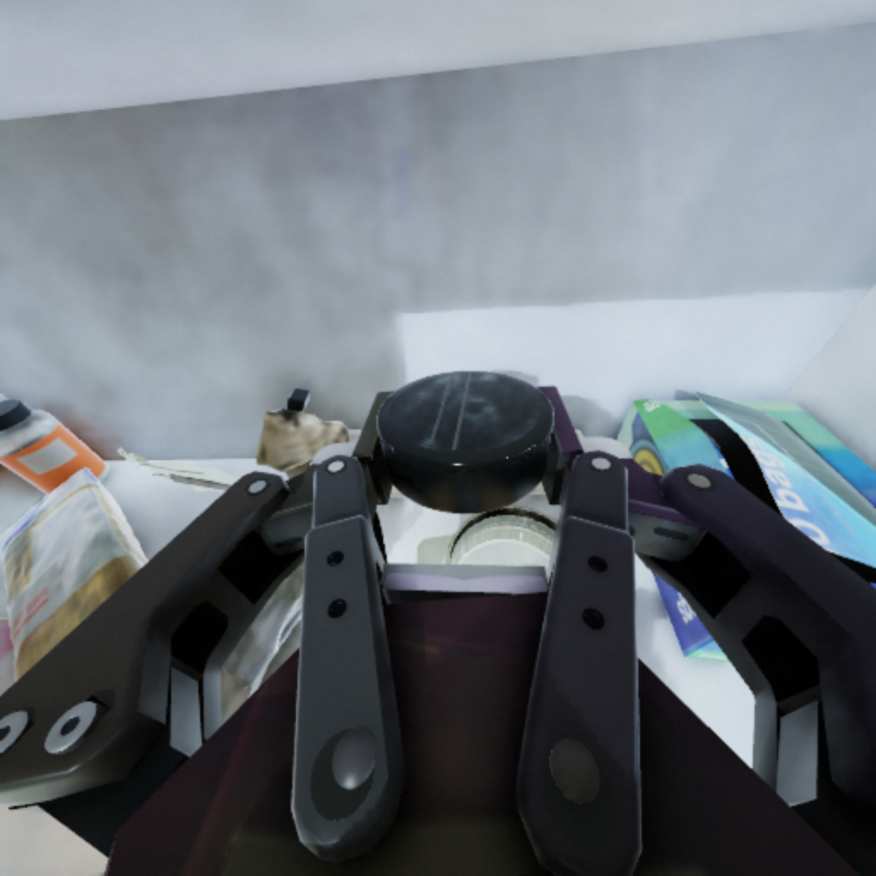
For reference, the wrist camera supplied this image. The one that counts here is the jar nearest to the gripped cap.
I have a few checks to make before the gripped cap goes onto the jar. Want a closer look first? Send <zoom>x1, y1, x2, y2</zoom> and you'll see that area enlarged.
<zoom>250, 360, 680, 790</zoom>
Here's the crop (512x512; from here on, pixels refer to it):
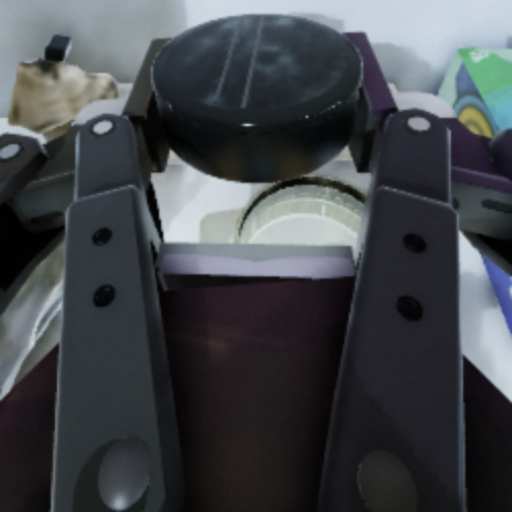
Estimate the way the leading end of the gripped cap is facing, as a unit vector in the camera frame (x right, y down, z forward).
[0.08, 0.81, 0.59]
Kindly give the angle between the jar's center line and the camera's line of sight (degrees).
26.4 degrees
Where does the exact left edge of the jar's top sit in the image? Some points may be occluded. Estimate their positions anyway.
(232, 233)
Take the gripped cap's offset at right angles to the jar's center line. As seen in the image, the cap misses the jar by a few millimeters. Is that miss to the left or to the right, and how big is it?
To the left, 20.3 mm
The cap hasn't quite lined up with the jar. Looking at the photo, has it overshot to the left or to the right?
It has overshot to the left.
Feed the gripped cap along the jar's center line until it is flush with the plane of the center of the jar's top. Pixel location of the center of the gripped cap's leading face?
(257, 163)
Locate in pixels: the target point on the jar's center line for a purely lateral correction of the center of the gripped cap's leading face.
(329, 197)
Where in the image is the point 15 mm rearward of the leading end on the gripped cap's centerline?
(254, 69)
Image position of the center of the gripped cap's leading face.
(256, 112)
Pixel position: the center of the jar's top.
(319, 245)
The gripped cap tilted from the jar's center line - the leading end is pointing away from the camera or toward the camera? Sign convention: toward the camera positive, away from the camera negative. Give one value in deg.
6.7
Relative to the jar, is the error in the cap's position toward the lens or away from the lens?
Away from the lens
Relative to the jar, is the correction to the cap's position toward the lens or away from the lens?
Toward the lens
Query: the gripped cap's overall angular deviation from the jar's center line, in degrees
6.9 degrees
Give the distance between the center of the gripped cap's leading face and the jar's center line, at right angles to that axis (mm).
32.9 mm
